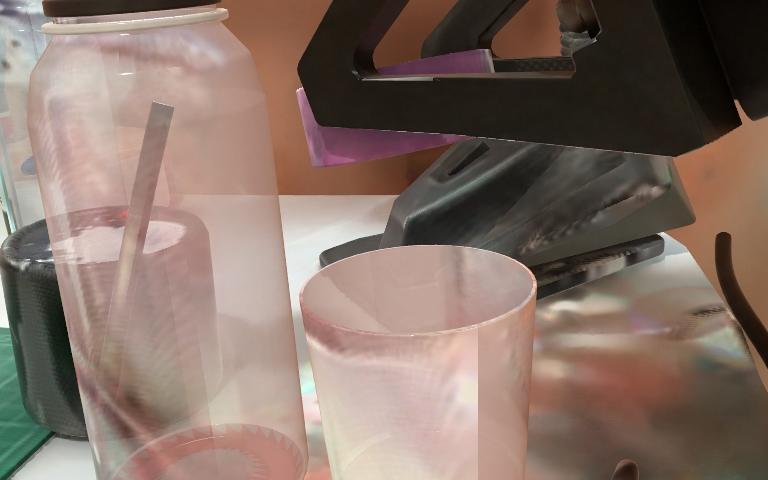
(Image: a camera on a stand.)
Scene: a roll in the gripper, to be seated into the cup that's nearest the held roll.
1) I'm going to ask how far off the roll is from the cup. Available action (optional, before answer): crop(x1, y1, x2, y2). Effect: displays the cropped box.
crop(200, 0, 580, 380)
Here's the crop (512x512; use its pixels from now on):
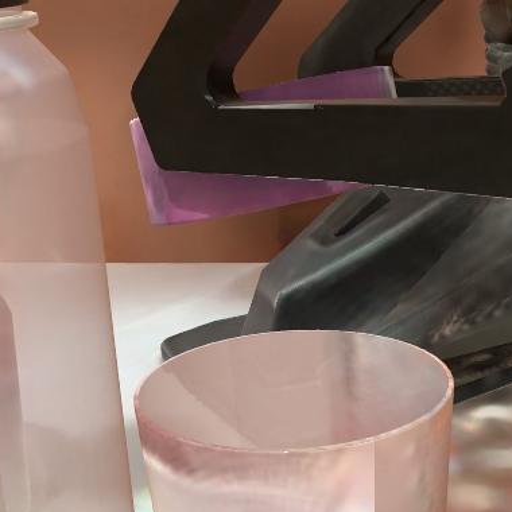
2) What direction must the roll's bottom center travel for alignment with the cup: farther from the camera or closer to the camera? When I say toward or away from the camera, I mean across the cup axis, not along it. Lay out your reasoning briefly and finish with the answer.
Bottom at (280, 199), cup at (292, 382)
Gap along the axis ≈ 32.6 mm
Pushed straight in, it lands at (291, 385)
Its miss has a component of 2.3 px closer to the camera
Scale that way ≈ 2.18 px/mm
Offset = 2.3 / 2.18 = 1.1 mm
=> farther
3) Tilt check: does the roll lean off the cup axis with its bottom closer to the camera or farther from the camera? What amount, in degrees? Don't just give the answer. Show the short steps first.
If it were straight, the roll would be seen about 77° from end-on
It's seen about 87° from end-on
Its top leans 87 - 77 = 10° farther from the camera, so its bottom points closer to the camera
=> 10 degrees closer
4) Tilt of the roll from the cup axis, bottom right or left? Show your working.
Bottom at (280, 199)
10 mm back along its center line: (268, 138)
If it were straight, that would be at (277, 137)
The difference has a component of 8.7 px left
At about 6.25 px/mm, that's 8.7 / 6.25 = 1.4 mm
Its top leans asin(1.4 / 10) = 8° that way, so its bottom points right
=> right
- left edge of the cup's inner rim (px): (138, 391)
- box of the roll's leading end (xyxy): [153, 172, 410, 227]
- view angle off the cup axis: 68 degrees
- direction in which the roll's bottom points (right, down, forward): [0.20, 0.97, 0.15]
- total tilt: 13 degrees
